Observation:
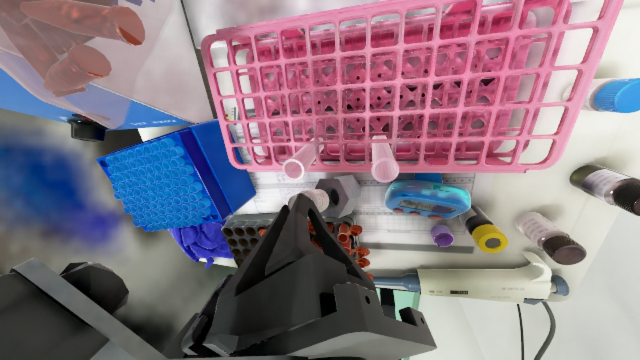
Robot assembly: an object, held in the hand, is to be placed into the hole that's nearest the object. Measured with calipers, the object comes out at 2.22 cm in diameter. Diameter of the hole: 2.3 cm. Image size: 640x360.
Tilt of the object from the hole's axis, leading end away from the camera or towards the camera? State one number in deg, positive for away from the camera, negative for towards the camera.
5

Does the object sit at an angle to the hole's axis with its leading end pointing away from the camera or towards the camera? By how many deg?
away, 5°

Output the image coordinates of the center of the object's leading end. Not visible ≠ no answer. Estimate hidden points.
(319, 200)

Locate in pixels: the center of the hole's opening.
(328, 197)

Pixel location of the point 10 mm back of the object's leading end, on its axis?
(314, 201)

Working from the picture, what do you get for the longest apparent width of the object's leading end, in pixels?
22 px

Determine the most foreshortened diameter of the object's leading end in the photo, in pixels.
20 px

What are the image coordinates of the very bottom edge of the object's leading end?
(321, 211)

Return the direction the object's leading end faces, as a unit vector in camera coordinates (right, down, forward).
[0.45, 0.00, 0.89]

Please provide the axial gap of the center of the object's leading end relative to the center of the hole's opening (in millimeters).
12.3 mm

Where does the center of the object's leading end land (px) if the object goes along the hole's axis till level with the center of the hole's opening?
(325, 198)

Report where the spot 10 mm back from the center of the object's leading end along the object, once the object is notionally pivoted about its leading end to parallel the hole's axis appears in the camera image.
(314, 201)
